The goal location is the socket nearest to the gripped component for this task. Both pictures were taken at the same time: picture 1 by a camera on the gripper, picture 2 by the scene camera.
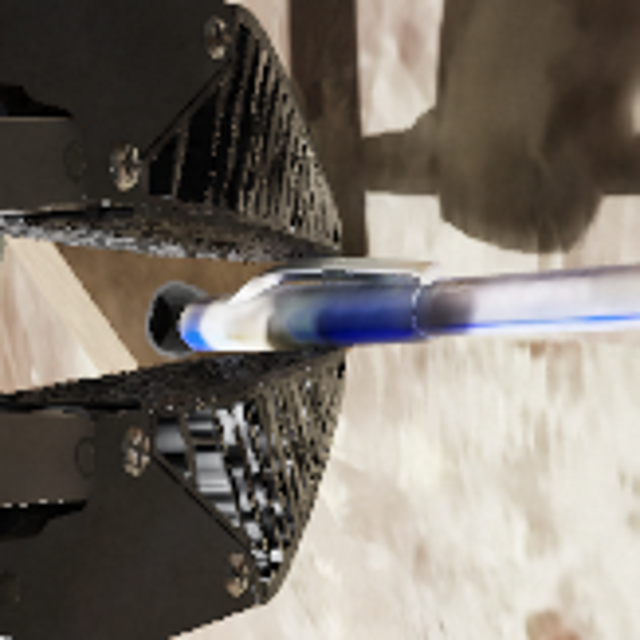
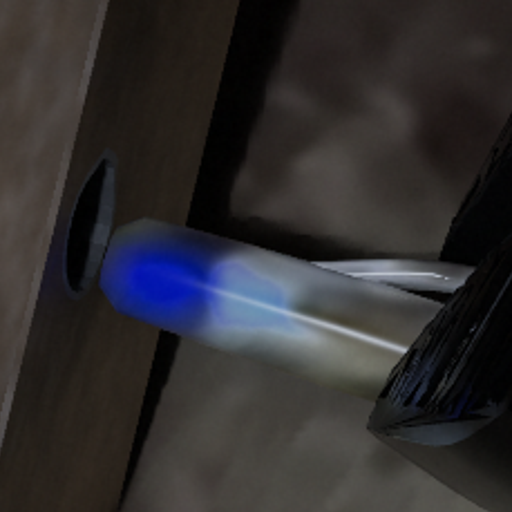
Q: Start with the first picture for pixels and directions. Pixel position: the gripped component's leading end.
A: (197, 322)
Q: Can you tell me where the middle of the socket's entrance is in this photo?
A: (180, 321)
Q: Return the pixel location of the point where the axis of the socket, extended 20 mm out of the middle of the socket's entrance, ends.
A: (230, 319)
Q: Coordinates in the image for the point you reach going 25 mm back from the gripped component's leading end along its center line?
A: (284, 318)
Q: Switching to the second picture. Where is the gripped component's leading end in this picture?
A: (108, 256)
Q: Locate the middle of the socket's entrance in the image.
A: (89, 230)
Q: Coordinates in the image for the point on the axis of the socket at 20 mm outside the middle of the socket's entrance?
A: (331, 287)
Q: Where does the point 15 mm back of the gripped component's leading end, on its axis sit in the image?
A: (288, 315)
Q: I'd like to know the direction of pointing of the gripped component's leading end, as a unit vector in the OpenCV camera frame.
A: [-0.93, -0.31, 0.18]
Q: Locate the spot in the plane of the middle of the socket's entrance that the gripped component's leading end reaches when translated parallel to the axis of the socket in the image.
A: (90, 252)
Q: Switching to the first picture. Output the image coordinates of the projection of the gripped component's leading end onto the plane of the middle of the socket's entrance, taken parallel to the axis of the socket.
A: (193, 322)
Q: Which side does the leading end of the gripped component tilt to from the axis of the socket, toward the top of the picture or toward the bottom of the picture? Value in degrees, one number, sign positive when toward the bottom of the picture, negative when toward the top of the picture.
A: 1
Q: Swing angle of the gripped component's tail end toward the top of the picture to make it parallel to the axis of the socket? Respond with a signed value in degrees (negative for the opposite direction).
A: -1
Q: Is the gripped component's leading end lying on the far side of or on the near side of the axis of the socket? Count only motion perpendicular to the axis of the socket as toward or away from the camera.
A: Far side
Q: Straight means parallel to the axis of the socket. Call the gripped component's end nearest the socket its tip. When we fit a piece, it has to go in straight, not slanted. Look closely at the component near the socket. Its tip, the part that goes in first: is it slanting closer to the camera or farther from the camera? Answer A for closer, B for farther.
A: A
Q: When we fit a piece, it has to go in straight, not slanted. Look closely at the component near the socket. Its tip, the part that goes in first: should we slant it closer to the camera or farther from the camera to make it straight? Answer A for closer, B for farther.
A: B
